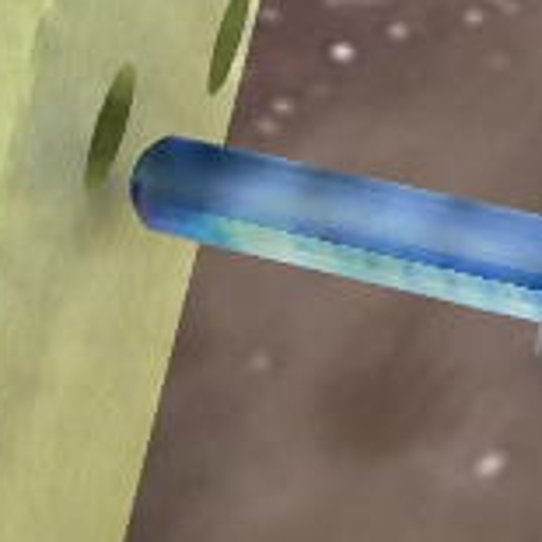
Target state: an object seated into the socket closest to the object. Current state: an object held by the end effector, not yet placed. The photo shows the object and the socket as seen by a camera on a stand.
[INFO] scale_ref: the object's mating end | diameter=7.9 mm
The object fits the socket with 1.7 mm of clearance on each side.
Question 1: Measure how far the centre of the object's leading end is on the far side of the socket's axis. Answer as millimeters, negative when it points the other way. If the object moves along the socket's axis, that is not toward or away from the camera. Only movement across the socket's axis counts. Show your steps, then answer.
Leading end at (149, 180), socket at (110, 128)
Gap along the axis ≈ 3.2 mm
Pushed straight in, it lands at (112, 168)
Its miss has a component of 14.0 px to the far side
Scale that way ≈ 2.57 px/mm
Offset = 14.0 / 2.57 = 5.4 mm
Answer: 5.4
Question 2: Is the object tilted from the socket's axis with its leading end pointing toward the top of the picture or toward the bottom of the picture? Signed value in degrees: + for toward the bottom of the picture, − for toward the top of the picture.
4
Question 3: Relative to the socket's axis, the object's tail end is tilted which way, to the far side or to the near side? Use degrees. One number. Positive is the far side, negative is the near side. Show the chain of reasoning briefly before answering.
If it were straight, the object would be seen about 79° from end-on
It's seen about 59° from end-on
Its tail end leans 79 - 59 = 20° to the near side, so its leading end points to the far side
Answer: -20
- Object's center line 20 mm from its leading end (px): (364, 229)
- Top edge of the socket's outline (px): (131, 59)
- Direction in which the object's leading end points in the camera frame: [-0.82, -0.15, 0.56]
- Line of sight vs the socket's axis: 78°
